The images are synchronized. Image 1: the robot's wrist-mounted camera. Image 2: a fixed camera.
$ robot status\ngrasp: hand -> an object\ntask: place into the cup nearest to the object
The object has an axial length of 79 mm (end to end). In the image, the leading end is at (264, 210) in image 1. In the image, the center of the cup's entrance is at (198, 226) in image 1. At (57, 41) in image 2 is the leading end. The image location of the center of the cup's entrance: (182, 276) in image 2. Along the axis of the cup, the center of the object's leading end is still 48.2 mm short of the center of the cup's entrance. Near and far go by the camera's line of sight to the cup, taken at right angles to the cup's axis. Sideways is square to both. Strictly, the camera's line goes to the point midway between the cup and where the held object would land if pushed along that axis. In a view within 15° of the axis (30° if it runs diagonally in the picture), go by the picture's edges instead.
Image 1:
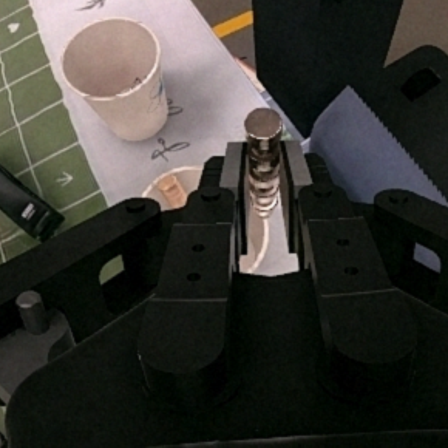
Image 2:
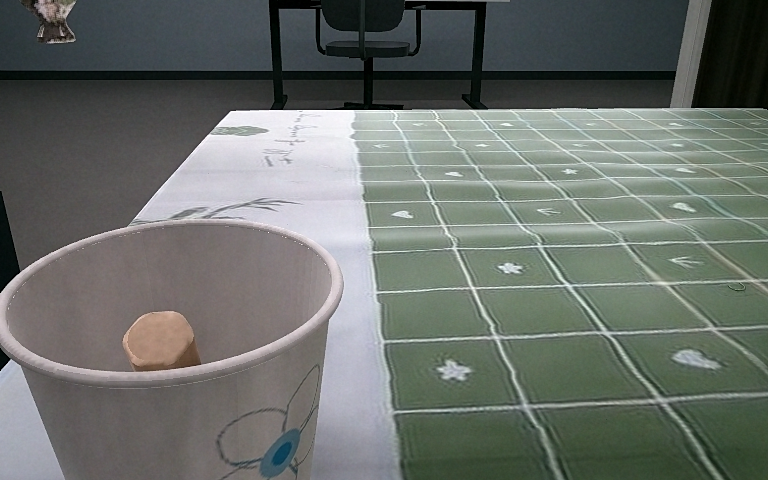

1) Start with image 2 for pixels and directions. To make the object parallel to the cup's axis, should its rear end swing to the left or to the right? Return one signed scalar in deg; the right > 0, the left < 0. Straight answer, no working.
1.6
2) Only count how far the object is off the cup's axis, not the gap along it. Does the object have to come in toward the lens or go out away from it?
in
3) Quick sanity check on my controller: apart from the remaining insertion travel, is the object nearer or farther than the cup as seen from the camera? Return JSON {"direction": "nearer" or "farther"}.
{"direction": "farther"}
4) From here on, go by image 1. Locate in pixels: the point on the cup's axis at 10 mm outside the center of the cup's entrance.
(195, 221)
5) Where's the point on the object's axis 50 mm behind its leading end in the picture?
(263, 164)
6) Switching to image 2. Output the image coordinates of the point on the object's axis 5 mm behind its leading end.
(52, 18)
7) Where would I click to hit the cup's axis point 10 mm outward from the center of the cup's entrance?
(177, 235)
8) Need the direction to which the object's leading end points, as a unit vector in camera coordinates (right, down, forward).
[0.02, 0.92, 0.39]
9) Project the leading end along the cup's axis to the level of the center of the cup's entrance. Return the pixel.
(92, 236)
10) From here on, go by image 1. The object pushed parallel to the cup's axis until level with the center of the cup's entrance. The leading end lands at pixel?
(266, 238)
